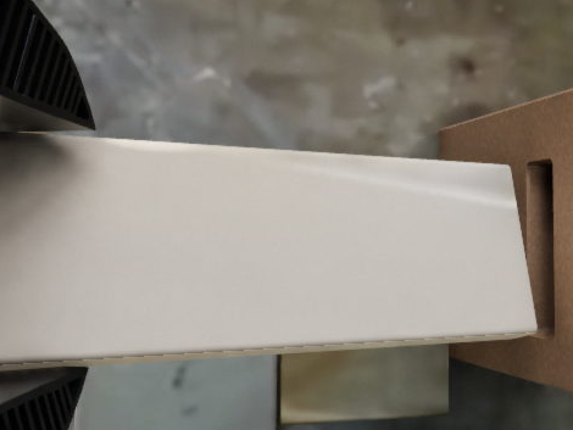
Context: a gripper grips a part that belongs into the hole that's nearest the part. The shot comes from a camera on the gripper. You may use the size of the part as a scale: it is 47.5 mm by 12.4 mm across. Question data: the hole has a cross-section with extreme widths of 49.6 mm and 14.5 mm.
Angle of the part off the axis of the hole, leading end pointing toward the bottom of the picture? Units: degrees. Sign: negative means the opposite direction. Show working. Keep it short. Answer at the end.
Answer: Leading end at (510, 251)
50 mm back along its center line: (352, 250)
If it were straight, that would be at (338, 252)
The difference has a component of 1.3 px toward the top of the picture
At about 3.95 px/mm, that's 1.3 / 3.95 = 0.3 mm
Its back end leans asin(0.3 / 50) = 0° that way
=> 0

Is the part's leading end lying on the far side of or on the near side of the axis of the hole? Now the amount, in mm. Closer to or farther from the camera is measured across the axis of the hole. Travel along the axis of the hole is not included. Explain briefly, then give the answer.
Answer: Leading end at (510, 251), hole at (540, 248)
Gap along the axis ≈ 8.4 mm
Pushed straight in, it lands at (536, 250)
Its miss has a component of 3.2 px to the far side
Scale that way ≈ 1.84 px/mm
Offset = 3.2 / 1.84 = 1.7 mm
=> 1.7 mm to the far side

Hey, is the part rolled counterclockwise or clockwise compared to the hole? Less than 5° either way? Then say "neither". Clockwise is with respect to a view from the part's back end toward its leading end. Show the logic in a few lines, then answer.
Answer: Across its leading end, its midline runs from (496, 170) to (524, 336)
Matched to the hole, that would run from (509, 165) to (510, 337)
So it's rolled about 14° counterclockwise
=> Counterclockwise

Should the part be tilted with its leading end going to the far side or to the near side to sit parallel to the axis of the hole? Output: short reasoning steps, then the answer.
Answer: If it were straight, the part would be seen about 61° from end-on
It's seen about 51° from end-on
Its back end leans 61 - 51 = 10° to the near side, so its leading end points to the far side
=> Near side

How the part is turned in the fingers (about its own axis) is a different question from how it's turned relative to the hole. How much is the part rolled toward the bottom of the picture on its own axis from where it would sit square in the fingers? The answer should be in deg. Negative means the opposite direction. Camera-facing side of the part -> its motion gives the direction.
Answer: -15
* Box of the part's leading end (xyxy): [483, 163, 539, 339]
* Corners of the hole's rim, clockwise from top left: (525, 162), (552, 157), (554, 340), (527, 335)
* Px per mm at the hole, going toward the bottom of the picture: 3.6
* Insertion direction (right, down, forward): [0.94, 0.01, 0.34]
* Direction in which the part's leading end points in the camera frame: [0.86, 0.03, 0.51]
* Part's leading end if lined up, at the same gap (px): (513, 248)
